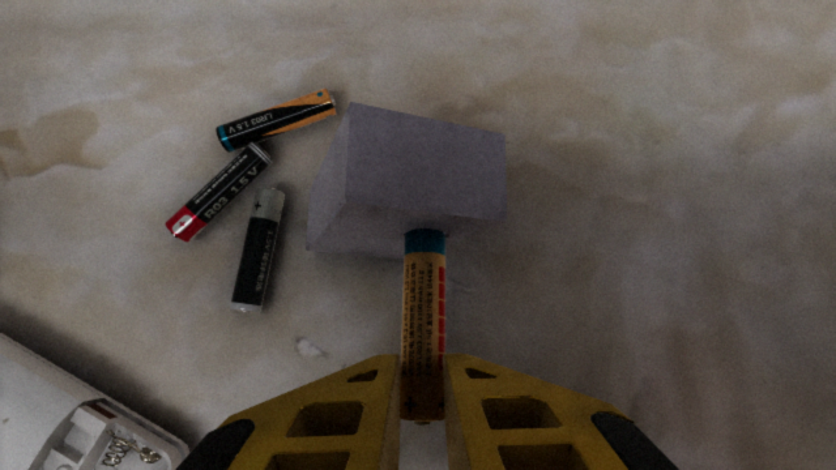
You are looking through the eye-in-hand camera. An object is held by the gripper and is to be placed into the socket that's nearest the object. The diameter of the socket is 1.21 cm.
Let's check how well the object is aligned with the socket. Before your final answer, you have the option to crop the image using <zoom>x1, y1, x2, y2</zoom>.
<zoom>300, 150, 530, 380</zoom>
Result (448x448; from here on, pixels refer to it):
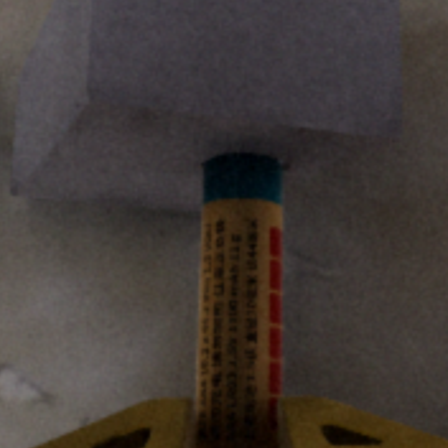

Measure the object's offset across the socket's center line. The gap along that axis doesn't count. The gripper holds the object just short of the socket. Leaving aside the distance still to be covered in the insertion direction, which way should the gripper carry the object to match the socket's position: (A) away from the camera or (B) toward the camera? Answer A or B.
A

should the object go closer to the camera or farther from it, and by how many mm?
farther from the camera, 6.8 mm

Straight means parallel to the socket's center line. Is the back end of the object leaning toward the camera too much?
Yes

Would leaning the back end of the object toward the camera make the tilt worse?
Yes
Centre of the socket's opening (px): [245, 166]
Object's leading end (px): [243, 160]
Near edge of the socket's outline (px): [246, 155]
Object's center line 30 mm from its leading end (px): [239, 407]
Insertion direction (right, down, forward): [0.02, -0.98, 0.22]
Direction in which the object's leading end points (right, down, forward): [0.02, -0.95, 0.30]
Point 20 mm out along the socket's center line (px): [243, 316]

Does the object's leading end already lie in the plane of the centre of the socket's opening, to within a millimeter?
Yes
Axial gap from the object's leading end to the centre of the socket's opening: 0.8 mm
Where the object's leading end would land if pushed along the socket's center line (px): [243, 154]
